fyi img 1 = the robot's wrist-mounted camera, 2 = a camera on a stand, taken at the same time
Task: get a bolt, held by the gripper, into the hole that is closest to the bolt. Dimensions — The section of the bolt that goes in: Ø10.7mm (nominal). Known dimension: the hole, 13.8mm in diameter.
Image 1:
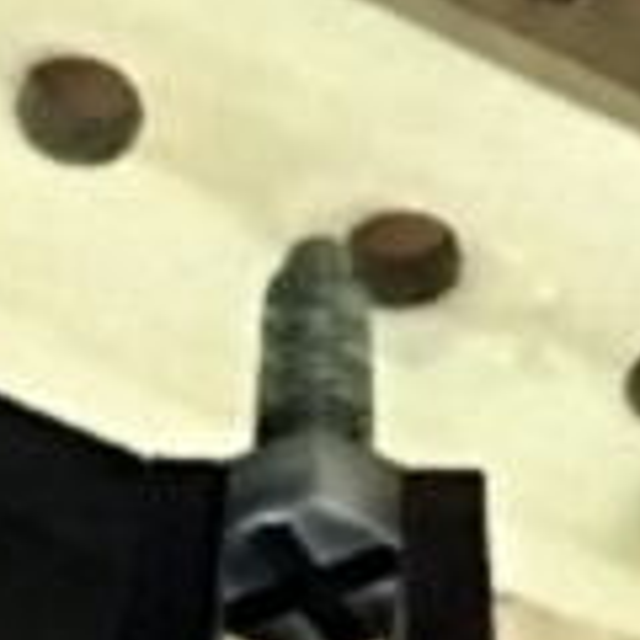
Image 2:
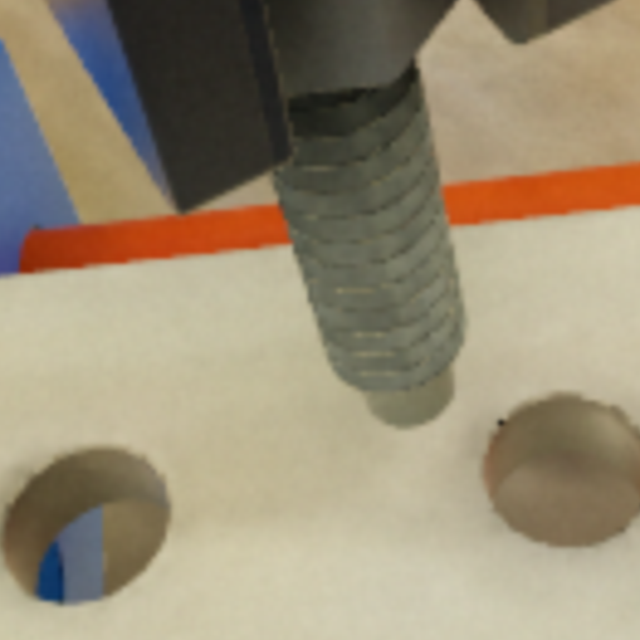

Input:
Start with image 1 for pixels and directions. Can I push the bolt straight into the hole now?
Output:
Not yet. Swing the bolt's tail end 5 degrees farther from the camera, pivoting on its leading end. Move the bolt 9.1 mm right and 8.4 mm farther from the camera. Then guide it straight in.
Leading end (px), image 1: (318, 262)
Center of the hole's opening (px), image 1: (400, 261)
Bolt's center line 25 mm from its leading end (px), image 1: (314, 401)
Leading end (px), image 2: (410, 392)
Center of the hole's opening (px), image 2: (566, 467)
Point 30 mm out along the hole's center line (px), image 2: (562, 257)
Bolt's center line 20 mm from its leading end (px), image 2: (369, 228)
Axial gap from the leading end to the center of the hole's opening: 10.8 mm
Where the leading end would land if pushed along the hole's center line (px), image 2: (422, 457)
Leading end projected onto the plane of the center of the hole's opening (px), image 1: (318, 204)
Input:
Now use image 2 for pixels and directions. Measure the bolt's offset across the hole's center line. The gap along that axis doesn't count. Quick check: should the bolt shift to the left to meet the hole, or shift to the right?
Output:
It should shift to the right.
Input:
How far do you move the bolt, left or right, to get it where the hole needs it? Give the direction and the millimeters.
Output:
12.1 mm right
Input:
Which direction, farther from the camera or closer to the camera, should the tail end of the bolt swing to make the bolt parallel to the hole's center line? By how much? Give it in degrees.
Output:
4 degrees closer
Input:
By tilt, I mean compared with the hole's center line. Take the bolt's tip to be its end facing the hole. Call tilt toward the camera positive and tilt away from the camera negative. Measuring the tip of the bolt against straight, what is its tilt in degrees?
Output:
+4°
